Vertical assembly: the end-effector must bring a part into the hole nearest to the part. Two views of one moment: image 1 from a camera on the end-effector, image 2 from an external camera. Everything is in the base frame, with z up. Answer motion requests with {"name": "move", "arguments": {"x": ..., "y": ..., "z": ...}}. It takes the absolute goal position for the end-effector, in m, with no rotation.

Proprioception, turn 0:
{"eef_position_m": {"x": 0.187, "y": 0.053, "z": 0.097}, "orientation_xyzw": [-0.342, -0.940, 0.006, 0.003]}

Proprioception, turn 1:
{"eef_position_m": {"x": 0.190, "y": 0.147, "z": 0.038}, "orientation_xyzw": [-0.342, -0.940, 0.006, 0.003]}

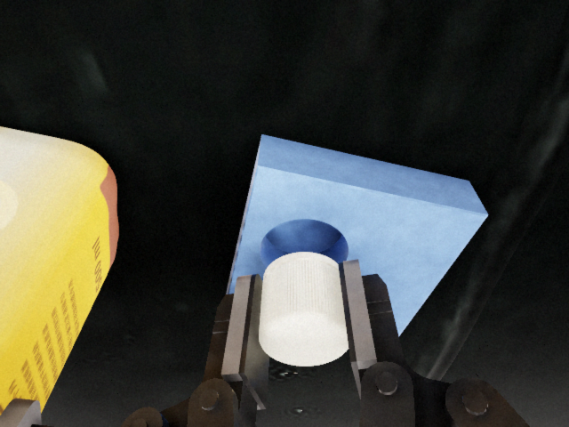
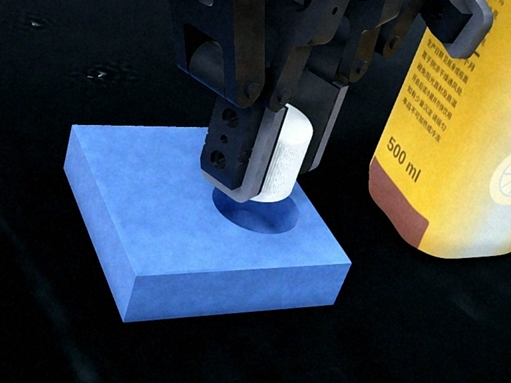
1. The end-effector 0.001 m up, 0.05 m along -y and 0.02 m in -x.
{"name": "move", "arguments": {"x": 0.170, "y": 0.097, "z": 0.039}}
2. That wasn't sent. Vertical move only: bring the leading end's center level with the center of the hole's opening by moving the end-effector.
{"name": "move", "arguments": {"x": 0.190, "y": 0.147, "z": 0.030}}
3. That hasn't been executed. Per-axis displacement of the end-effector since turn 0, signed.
{"x": 0.003, "y": 0.094, "z": -0.059}
